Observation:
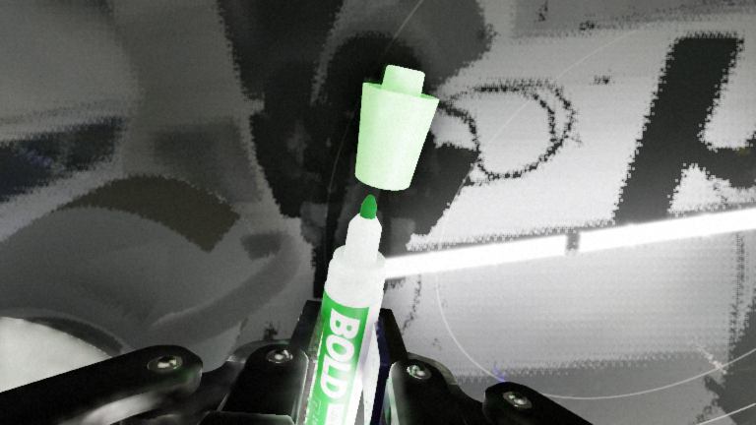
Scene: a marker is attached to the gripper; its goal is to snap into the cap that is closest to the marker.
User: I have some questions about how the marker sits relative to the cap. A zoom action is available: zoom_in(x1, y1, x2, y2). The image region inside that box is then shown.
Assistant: zoom_in(300, 160, 440, 300)
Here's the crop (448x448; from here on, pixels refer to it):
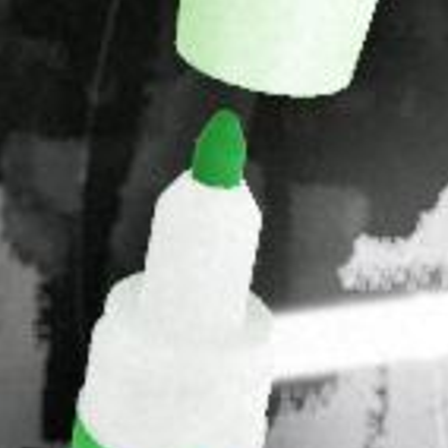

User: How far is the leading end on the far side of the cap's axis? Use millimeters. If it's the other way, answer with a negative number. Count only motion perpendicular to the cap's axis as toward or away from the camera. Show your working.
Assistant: Leading end at [227, 113], cap at [263, 59]
Gap along the axis ≈ 3.9 mm
Pushed straight in, it lands at [236, 69]
Its miss has a component of 15.4 px nearer to the camera
Scale that way ≈ 3.99 px/mm
Offset = 15.4 / 3.99 = 3.9 mm
=> -3.9

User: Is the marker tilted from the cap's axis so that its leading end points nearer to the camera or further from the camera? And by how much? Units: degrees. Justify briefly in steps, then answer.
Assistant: Leading end at [227, 113]
30 mm back along its center line: [173, 409]
If it were straight, that would be at [170, 395]
The difference has a component of 13.8 px nearer to the camera
At about 6.75 px/mm, that's 13.8 / 6.75 = 2.0 mm
Its rear end leans asin(2.0 / 30) = 4° that way, so its leading end points further from the camera
=> Further, 4°

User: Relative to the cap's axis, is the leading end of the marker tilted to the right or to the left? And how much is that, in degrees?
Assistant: Left, 1°

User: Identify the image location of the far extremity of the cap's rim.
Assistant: [267, 35]

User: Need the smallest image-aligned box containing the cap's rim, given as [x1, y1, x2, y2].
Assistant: [184, 30, 342, 92]

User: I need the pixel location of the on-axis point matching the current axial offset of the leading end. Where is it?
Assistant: [254, 101]
